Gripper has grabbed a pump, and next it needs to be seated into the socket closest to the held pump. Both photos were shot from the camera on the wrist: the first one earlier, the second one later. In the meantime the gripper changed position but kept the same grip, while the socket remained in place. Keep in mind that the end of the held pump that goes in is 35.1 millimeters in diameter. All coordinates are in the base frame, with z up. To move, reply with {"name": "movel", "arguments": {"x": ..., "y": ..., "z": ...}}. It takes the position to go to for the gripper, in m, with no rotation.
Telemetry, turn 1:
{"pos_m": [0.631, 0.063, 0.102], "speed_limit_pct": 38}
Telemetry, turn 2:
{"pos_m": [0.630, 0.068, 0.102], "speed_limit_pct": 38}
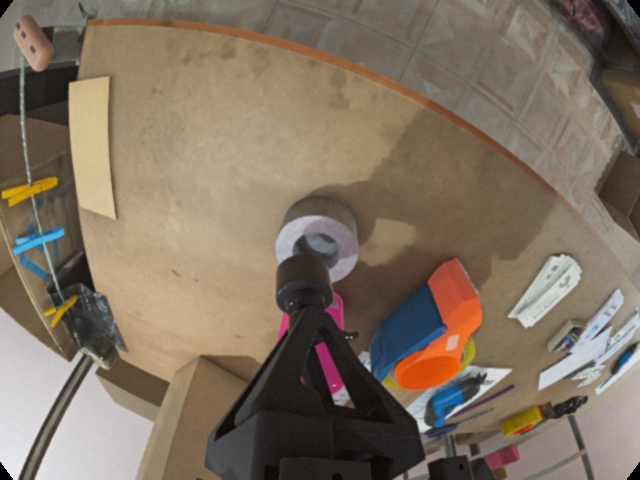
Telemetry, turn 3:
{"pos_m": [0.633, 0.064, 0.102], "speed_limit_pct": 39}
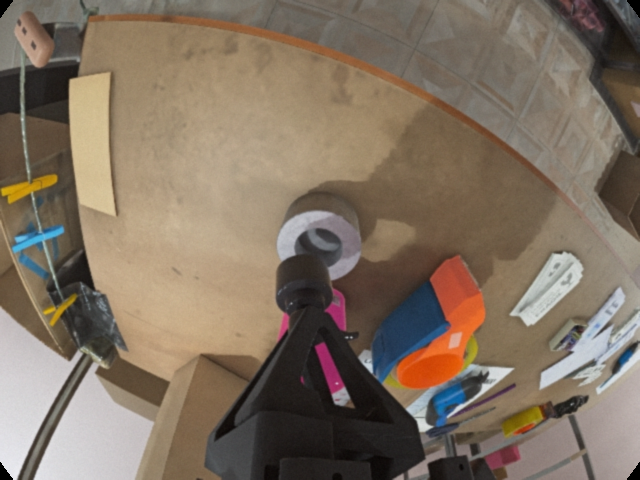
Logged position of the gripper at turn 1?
[0.631, 0.063, 0.102]
